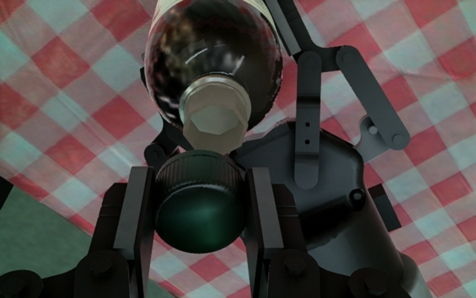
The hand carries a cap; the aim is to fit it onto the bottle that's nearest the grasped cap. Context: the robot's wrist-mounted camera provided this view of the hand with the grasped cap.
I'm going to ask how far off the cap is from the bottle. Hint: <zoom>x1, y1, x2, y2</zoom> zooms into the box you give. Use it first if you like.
<zoom>100, 68, 330, 298</zoom>
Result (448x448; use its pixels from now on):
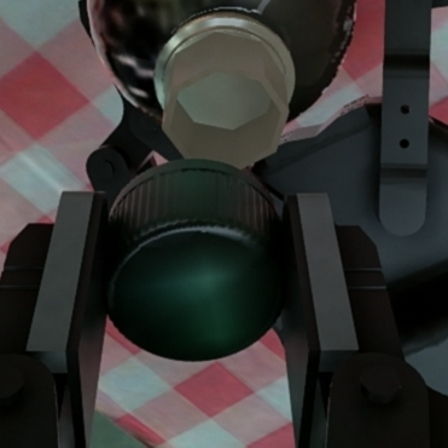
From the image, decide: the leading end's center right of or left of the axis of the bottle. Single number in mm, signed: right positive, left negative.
-5.4
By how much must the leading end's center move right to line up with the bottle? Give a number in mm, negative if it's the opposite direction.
5.4
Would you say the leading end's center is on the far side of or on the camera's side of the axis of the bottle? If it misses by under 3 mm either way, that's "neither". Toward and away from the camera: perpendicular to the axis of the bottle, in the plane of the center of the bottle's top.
far side
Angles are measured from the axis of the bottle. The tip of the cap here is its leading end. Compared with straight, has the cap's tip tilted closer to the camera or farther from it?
Farther from the camera.
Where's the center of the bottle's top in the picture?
(225, 120)
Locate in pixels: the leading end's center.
(194, 231)
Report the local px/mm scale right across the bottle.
5.2
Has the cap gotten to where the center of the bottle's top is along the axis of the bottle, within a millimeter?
no
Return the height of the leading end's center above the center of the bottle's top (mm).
26.5 mm
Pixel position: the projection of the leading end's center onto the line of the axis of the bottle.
(226, 204)
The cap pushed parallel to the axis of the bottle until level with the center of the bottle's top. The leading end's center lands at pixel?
(197, 146)
